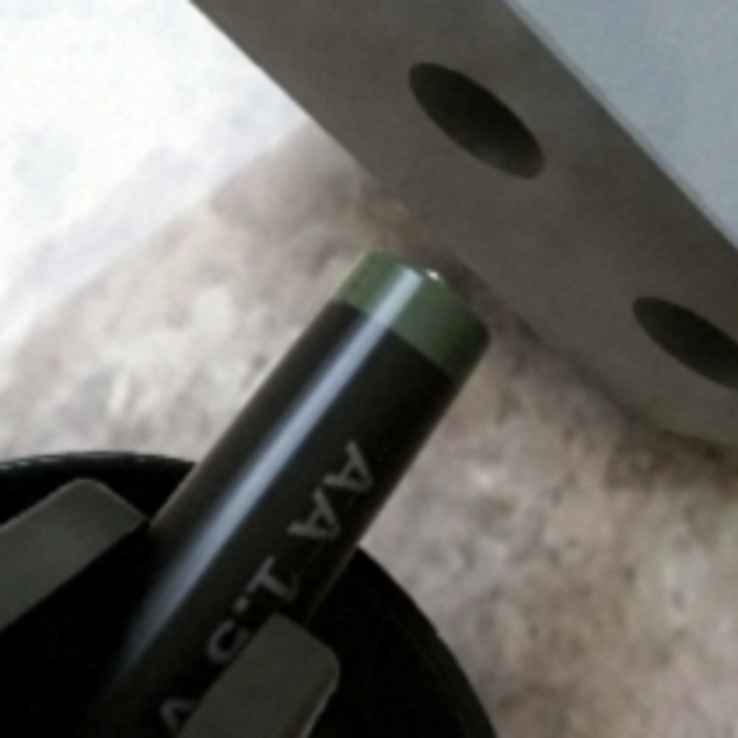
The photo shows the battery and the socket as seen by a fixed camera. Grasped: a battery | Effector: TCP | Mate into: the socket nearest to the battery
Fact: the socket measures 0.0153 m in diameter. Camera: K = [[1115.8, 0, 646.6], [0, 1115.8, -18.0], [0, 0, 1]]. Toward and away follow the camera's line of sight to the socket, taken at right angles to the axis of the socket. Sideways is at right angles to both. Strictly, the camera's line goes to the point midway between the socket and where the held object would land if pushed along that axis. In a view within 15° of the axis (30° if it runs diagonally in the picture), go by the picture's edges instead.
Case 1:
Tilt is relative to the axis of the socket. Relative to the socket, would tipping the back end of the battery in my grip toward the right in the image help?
No

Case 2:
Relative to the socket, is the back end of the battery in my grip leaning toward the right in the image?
Yes

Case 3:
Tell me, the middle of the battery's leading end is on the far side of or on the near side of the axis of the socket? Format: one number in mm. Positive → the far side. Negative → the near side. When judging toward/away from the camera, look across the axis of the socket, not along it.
5

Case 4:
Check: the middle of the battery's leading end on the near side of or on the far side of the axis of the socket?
far side

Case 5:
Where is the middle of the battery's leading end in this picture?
(438, 284)

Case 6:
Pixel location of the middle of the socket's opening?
(475, 122)

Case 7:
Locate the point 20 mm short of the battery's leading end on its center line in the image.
(287, 492)

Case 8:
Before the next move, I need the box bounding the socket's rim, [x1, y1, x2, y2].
[408, 62, 544, 177]

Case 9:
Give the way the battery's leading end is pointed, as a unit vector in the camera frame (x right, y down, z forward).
[0.51, -0.70, 0.51]

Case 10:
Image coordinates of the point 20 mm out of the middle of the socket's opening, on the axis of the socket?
(328, 301)

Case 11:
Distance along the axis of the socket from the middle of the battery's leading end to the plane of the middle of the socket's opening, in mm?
12 mm

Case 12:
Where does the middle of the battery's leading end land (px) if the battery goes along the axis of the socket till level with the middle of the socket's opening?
(517, 180)

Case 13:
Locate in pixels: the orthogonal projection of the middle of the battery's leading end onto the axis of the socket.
(389, 227)
